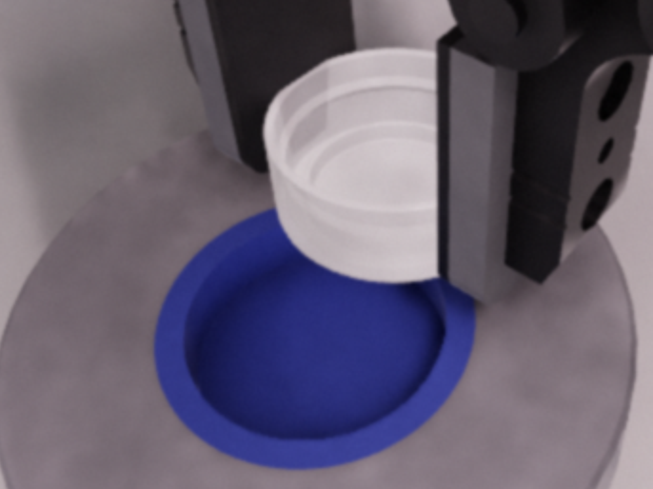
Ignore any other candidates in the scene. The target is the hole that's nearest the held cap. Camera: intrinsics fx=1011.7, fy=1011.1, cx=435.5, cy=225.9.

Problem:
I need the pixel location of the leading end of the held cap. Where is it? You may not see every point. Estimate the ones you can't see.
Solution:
x=395, y=199
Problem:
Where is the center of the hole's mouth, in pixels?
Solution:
x=315, y=321
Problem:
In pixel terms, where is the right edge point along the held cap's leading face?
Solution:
x=510, y=186
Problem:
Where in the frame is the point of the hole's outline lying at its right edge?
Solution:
x=444, y=298
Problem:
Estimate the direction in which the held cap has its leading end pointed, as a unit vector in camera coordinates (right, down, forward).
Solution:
[-0.02, 0.72, 0.70]
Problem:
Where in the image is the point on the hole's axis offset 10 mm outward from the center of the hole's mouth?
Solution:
x=303, y=273
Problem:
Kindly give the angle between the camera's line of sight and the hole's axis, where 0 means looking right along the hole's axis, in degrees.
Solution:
35 deg
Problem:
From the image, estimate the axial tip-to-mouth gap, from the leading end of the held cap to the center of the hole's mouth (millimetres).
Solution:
2.0 mm
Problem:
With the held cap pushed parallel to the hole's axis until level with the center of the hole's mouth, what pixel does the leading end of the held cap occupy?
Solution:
x=396, y=208
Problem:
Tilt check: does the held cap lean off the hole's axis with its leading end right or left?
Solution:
Left
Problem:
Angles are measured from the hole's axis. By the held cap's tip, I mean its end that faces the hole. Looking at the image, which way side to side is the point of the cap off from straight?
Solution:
Left
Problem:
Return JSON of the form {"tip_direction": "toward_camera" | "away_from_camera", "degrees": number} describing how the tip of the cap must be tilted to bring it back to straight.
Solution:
{"tip_direction": "away_from_camera", "degrees": 6}
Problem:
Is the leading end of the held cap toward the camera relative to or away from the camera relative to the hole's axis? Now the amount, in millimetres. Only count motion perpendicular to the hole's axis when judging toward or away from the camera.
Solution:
Away, 15.8 mm
